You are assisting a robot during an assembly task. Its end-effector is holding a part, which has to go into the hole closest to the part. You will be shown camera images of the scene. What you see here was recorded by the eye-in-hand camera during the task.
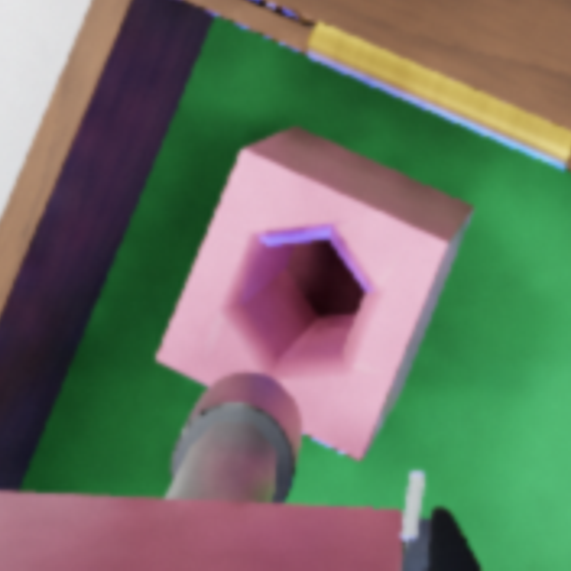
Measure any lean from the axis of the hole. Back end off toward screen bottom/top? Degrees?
Toward screen top, 3°
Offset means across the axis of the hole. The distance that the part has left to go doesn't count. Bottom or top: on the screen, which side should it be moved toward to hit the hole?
top
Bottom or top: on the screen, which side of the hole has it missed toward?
bottom
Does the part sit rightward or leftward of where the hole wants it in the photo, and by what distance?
Leftward, 1.6 mm
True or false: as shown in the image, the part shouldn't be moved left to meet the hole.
True
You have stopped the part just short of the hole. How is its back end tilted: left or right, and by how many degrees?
Right, 10°
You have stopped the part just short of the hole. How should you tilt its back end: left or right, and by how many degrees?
Left, 10°
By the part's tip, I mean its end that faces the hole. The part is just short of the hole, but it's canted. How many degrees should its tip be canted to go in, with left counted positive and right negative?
-10°
